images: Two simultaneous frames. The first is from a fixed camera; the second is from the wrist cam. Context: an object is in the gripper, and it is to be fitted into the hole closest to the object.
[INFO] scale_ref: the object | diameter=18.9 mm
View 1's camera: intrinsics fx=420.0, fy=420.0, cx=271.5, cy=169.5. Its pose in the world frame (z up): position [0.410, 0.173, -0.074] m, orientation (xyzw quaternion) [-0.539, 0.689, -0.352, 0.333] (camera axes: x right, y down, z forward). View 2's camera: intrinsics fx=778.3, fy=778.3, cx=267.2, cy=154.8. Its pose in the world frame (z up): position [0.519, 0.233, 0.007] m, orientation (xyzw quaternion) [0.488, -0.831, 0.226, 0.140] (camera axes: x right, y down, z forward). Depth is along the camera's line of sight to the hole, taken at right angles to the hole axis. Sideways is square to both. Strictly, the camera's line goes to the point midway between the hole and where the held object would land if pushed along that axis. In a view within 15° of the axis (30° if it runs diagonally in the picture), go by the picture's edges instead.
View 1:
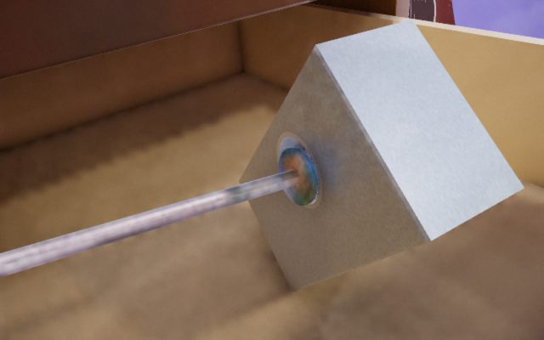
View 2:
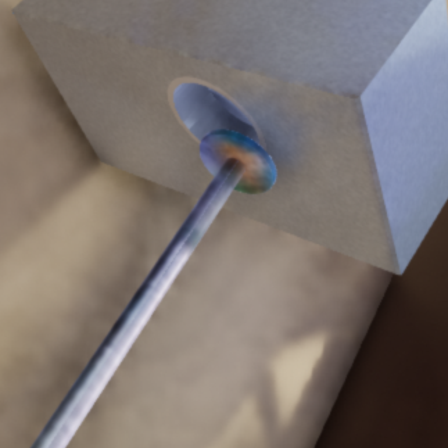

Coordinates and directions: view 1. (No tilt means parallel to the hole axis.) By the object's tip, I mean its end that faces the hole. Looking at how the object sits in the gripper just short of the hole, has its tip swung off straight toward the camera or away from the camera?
Its tip has swung 7° away from the camera.
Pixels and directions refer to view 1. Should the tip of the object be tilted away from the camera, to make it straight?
No
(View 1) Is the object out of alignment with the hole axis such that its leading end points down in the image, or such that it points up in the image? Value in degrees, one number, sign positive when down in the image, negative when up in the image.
+5
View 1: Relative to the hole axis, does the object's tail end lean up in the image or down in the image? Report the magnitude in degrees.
5° up
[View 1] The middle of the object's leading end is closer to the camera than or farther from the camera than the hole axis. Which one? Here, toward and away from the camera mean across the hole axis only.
closer
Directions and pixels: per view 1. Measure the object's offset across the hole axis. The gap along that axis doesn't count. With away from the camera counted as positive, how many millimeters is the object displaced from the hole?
-9.8 mm
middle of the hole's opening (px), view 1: (297, 170)
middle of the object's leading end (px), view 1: (299, 175)
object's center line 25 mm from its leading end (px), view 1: (230, 196)
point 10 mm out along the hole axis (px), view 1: (272, 180)
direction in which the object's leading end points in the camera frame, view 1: [0.83, -0.23, 0.51]
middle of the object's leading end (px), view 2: (239, 159)
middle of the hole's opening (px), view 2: (216, 123)
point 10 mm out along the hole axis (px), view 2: (190, 153)
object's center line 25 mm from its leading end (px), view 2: (183, 243)
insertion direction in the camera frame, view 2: [0.54, -0.69, 0.48]
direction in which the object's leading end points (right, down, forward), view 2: [0.44, -0.68, 0.58]
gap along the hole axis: 4.9 mm
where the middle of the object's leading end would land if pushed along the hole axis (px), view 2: (251, 144)
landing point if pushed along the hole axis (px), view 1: (312, 170)
